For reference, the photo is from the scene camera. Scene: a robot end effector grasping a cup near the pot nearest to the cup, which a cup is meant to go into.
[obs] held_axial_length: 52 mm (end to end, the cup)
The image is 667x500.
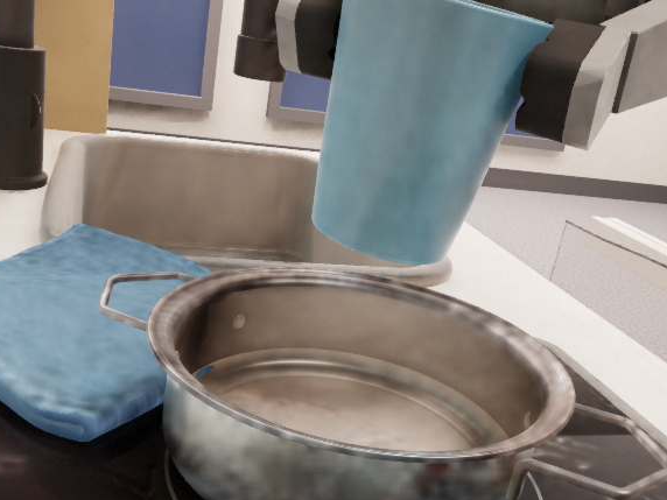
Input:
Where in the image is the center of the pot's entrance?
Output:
x=357, y=338
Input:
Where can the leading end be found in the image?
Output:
x=379, y=234
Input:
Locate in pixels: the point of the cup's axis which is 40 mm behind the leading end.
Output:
x=432, y=57
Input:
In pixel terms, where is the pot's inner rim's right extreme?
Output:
x=552, y=376
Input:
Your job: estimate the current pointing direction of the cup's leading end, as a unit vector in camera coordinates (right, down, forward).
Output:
[-0.24, 0.89, 0.39]
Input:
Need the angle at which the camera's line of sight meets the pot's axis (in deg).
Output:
66.3°
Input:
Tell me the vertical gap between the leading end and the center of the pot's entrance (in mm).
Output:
26.7 mm
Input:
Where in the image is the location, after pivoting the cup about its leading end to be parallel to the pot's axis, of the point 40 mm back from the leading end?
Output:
x=414, y=52
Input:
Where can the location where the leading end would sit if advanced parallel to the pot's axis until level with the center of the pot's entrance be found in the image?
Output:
x=359, y=340
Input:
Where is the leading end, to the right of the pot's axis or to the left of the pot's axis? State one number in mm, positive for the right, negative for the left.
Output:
0.6
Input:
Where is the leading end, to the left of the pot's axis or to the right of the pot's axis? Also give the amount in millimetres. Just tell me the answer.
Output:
Right, 0.6 mm
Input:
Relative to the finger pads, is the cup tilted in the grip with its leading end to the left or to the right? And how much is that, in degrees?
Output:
Left, 3.5°
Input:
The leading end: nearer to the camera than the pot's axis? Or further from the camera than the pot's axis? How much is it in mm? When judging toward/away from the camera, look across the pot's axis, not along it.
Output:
Nearer, 0.9 mm
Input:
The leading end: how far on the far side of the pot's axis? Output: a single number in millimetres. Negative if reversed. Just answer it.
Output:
-0.9
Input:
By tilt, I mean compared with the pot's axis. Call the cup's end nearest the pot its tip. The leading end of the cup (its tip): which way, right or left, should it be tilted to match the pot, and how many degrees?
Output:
Right, 5.5°
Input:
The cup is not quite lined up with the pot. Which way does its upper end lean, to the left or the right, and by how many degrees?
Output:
To the right, 5.5°
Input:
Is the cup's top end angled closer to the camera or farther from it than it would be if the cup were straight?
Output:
It's angled closer to the camera.
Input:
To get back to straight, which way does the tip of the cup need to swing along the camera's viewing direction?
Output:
Toward the camera
